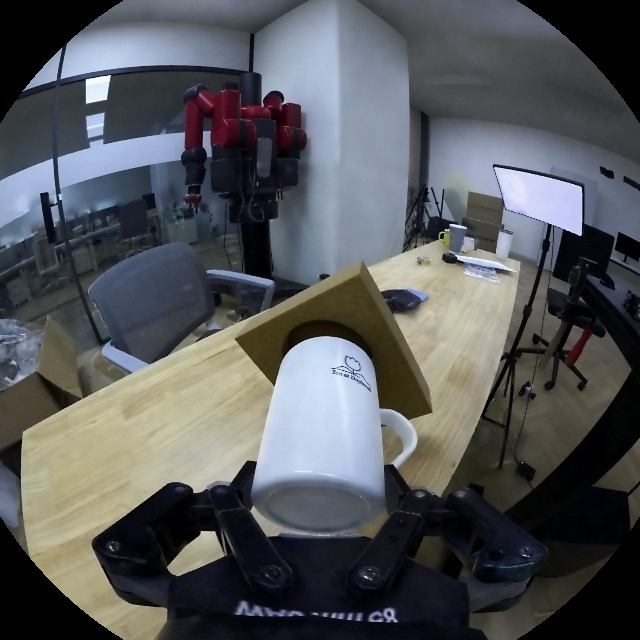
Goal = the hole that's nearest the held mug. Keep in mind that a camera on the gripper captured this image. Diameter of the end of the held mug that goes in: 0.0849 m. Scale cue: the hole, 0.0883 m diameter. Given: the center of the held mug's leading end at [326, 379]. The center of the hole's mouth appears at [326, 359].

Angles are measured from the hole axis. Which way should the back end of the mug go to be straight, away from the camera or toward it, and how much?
Away from the camera, 12 degrees.

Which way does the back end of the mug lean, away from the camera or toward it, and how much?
Toward the camera, 12 degrees.

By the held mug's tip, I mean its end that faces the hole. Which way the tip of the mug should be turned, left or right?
It should be turned to the right.

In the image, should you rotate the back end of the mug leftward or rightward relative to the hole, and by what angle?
Leftward, 6°

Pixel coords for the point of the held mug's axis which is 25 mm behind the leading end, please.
[325, 396]

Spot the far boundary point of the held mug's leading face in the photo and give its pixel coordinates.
[317, 414]

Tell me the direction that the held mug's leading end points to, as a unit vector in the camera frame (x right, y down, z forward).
[0.06, -0.34, 0.94]

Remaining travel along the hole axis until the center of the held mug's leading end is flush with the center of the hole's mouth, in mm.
24.8 mm

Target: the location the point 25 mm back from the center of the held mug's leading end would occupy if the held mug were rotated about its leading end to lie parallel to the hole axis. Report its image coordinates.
[321, 400]

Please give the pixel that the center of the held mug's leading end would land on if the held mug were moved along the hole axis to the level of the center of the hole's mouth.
[331, 361]
